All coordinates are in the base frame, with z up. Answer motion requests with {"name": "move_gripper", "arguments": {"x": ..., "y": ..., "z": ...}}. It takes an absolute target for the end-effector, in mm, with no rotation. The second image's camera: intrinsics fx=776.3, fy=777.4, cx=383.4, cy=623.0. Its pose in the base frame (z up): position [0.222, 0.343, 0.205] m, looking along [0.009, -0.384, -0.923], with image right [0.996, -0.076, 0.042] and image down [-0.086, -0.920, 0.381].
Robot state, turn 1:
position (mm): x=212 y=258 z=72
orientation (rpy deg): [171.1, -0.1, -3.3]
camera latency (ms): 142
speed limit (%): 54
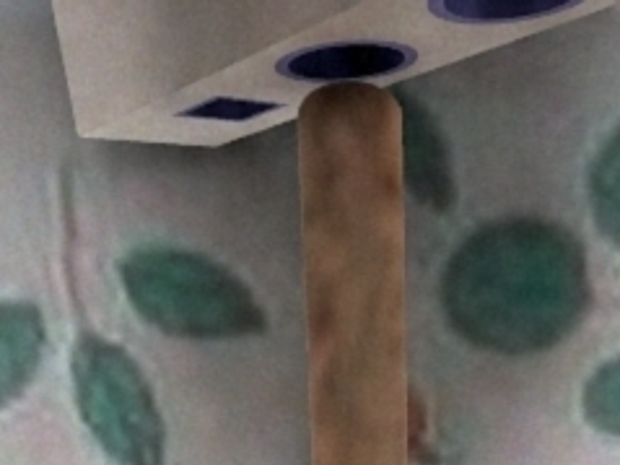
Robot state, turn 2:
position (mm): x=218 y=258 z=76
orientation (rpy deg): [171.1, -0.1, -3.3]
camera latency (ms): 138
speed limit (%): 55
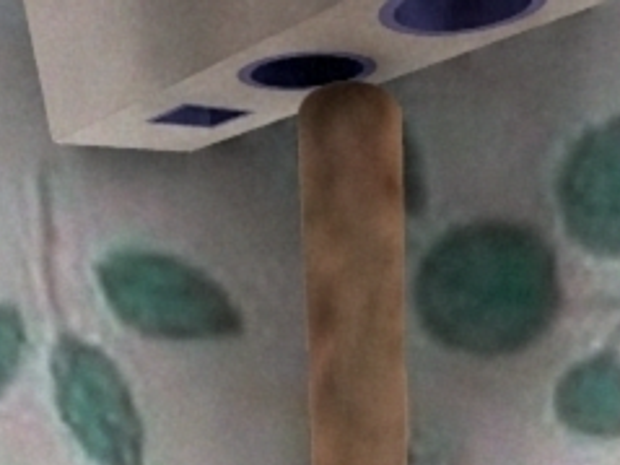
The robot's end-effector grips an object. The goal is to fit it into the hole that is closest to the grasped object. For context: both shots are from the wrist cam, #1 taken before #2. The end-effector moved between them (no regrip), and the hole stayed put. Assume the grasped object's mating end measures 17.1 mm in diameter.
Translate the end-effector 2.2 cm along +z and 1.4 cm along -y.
{"name": "move_gripper", "arguments": {"x": 218, "y": 244, "z": 98}}
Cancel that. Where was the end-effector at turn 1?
x=212 y=258 z=72
